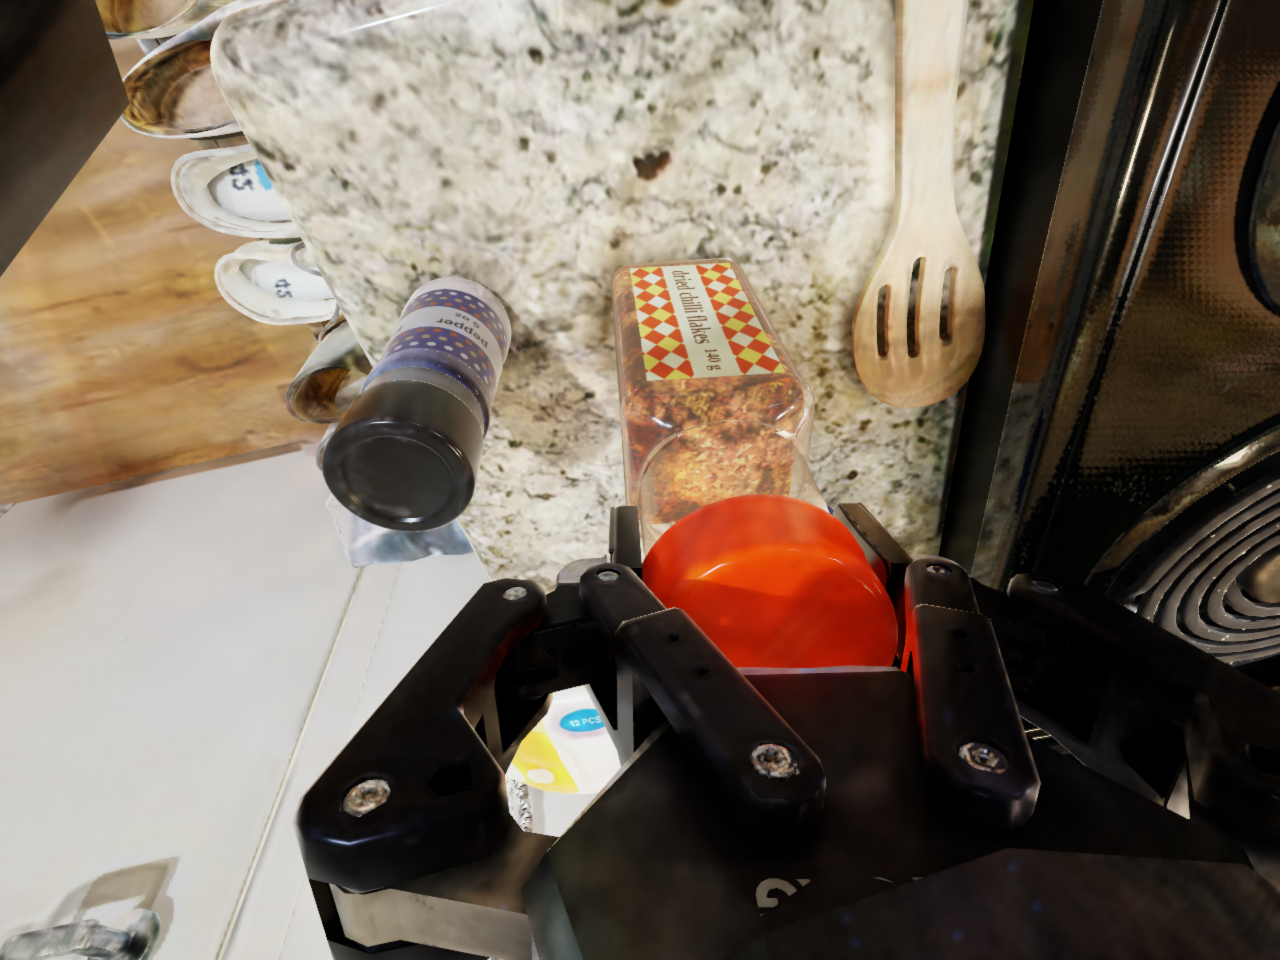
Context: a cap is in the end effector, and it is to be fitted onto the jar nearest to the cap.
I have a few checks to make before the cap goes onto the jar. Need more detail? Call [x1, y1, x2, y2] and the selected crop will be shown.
[570, 400, 910, 740]
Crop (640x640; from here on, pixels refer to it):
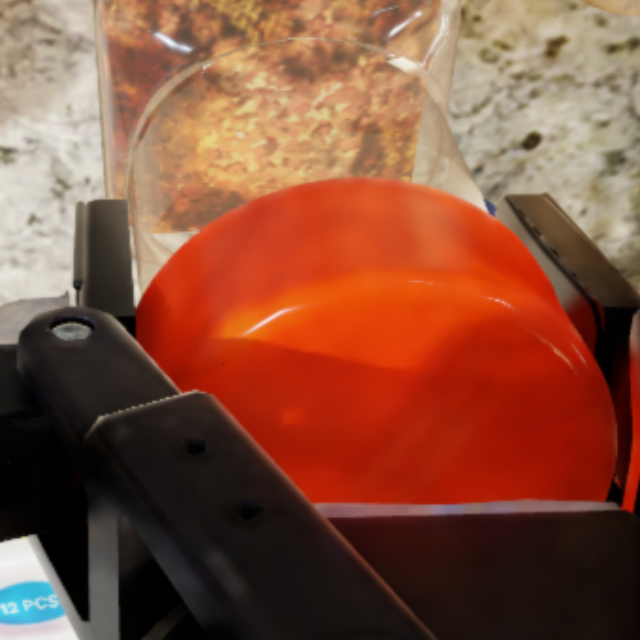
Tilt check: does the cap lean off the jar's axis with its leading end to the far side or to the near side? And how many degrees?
far side, 14°
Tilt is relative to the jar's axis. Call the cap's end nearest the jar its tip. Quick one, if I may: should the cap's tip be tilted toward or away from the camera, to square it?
Toward
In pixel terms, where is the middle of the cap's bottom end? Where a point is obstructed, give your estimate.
[338, 369]
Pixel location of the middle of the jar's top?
[316, 273]
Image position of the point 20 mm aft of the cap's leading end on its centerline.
[371, 475]
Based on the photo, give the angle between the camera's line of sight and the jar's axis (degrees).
47°
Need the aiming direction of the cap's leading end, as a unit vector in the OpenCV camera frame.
[-0.02, -0.43, 0.90]
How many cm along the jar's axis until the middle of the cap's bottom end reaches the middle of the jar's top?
1.8 cm
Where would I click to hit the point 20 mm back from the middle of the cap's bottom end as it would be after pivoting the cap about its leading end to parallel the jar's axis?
[376, 503]
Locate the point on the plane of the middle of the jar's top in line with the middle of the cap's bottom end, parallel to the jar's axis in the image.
[311, 273]
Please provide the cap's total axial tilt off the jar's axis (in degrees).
14°
